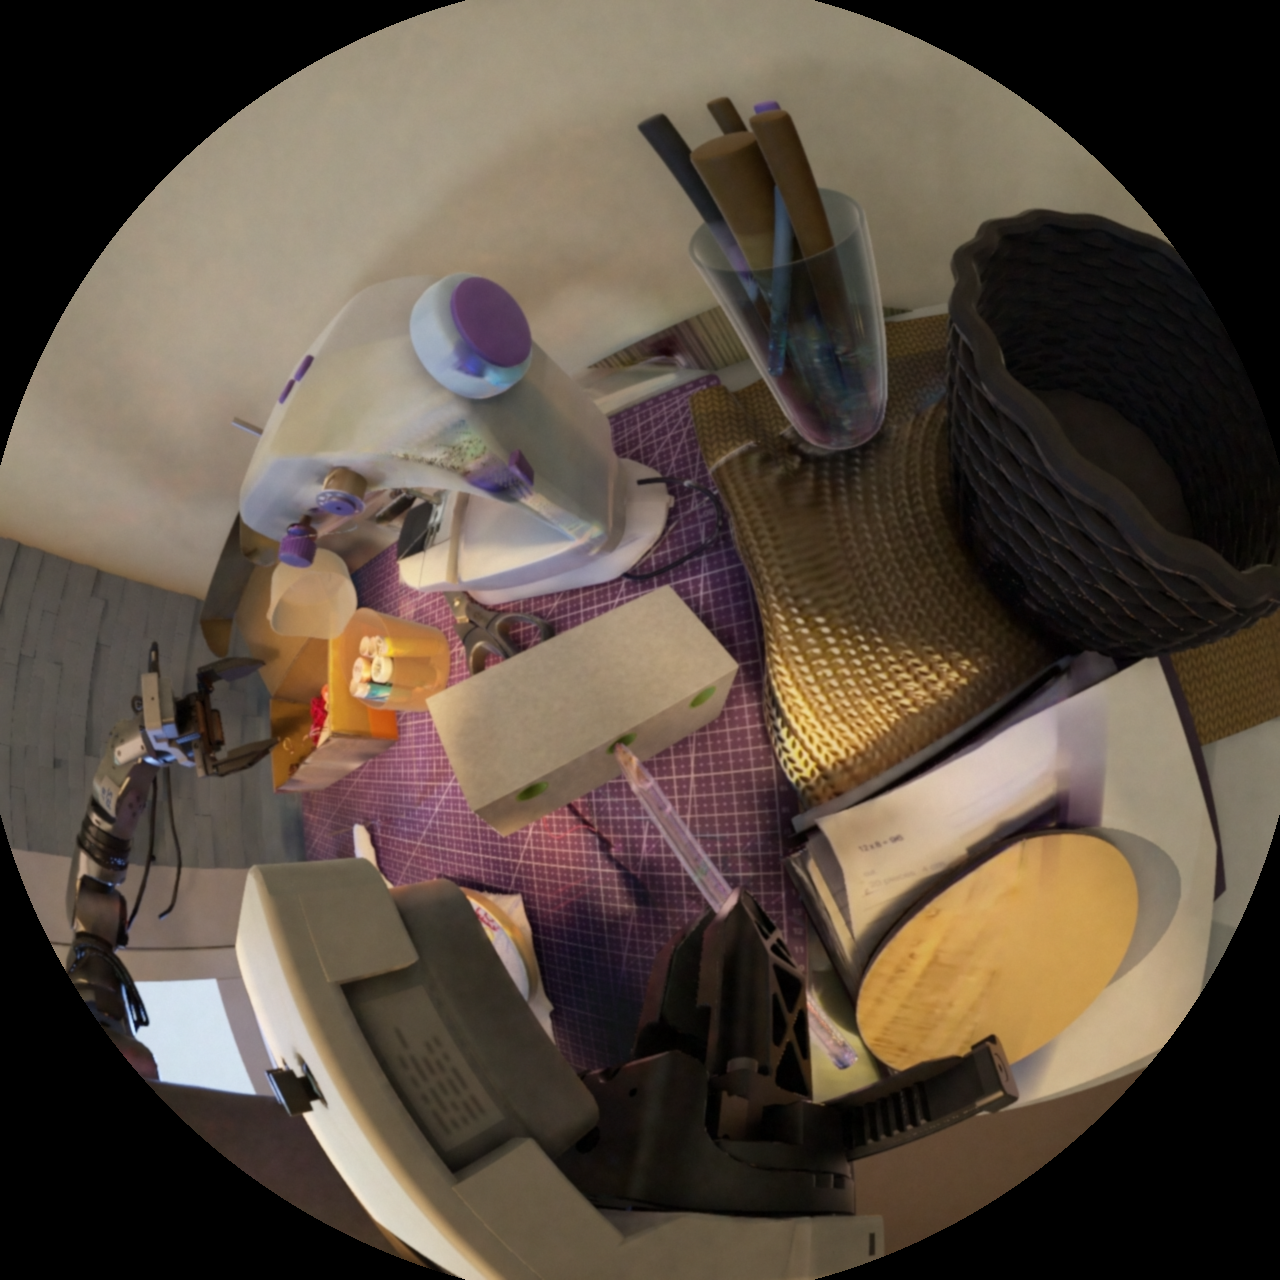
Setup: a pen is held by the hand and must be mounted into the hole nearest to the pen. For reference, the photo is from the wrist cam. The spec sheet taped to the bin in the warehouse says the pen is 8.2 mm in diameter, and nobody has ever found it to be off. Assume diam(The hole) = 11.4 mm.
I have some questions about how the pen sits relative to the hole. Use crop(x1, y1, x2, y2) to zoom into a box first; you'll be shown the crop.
crop(570, 710, 680, 820)
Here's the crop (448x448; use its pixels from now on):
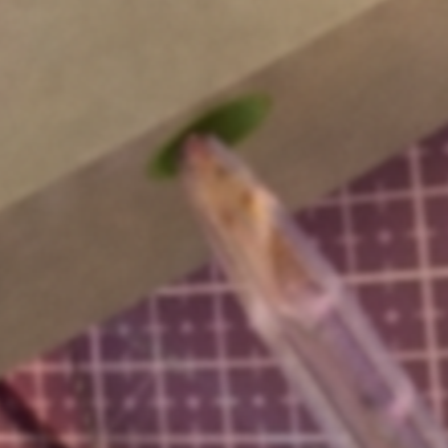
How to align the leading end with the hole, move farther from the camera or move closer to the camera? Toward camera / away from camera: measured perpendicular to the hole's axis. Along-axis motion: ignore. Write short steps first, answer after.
Leading end at (187,136), hole at (209,137)
Gap along the axis ≈ 2.3 mm
Pushed straight in, it lands at (174,116)
Its miss has a component of 37.4 px closer to the camera
Scale that way ≈ 3.79 px/mm
Offset = 37.4 / 3.79 = 9.9 mm
Final answer: Farther
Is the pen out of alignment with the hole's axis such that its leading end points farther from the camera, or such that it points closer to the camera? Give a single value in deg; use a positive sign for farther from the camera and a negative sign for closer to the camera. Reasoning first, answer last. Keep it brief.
If it were straight, the pen would be seen about 70° from end-on
It's seen about 71° from end-on
Its rear end leans 71 - 70 = 1° farther from the camera, so its leading end points closer to the camera
Final answer: -1
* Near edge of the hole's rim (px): (198,119)
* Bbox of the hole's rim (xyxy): [156, 99, 262, 174]
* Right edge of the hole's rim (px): (262,103)
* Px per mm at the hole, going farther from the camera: 3.6
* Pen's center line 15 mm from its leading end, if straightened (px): (279,275)
